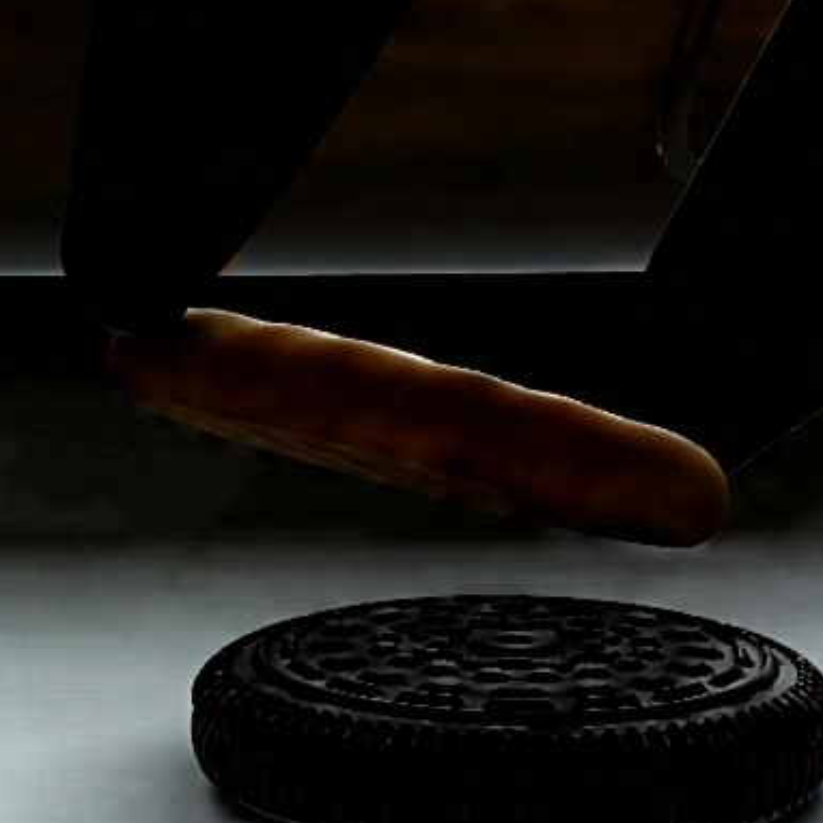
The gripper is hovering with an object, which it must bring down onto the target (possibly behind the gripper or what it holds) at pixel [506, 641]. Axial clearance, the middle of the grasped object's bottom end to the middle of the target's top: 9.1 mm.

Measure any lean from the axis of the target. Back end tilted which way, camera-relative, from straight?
Away from the camera.

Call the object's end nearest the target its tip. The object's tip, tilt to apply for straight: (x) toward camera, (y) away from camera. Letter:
y

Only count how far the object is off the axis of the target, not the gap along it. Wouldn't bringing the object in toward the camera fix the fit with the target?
Yes

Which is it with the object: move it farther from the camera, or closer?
Move it closer to the camera, 10 mm.

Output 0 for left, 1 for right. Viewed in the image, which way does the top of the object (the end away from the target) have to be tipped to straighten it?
0

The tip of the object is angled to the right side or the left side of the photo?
It is angled to the left side.
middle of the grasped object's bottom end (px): [408, 476]
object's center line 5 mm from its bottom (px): [427, 406]
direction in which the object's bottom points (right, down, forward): [-0.26, 0.97, -0.05]
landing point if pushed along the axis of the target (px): [407, 605]
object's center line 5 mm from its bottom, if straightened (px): [409, 405]
